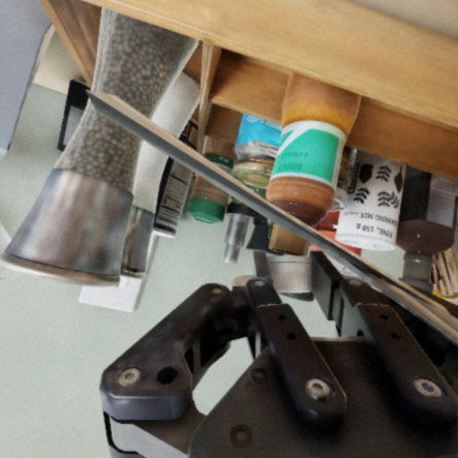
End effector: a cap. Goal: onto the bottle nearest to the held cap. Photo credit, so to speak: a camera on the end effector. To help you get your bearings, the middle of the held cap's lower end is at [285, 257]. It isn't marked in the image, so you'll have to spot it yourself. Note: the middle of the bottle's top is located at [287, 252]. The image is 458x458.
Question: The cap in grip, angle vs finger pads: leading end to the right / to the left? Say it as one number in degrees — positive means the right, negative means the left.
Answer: 0
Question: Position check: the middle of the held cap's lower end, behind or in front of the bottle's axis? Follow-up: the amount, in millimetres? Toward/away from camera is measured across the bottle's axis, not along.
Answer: Hard to tell from this view: probably between 30 mm in front and 4 mm in front. I'd look again from closer, or from another side.
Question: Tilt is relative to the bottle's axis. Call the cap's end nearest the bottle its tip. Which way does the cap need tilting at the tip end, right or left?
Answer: Right
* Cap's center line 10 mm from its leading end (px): [286, 275]
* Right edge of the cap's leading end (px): [311, 257]
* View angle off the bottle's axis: 84 degrees
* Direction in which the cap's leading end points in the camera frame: [0.01, -0.97, 0.22]
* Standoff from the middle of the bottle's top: 5 mm
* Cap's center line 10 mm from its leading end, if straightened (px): [282, 274]
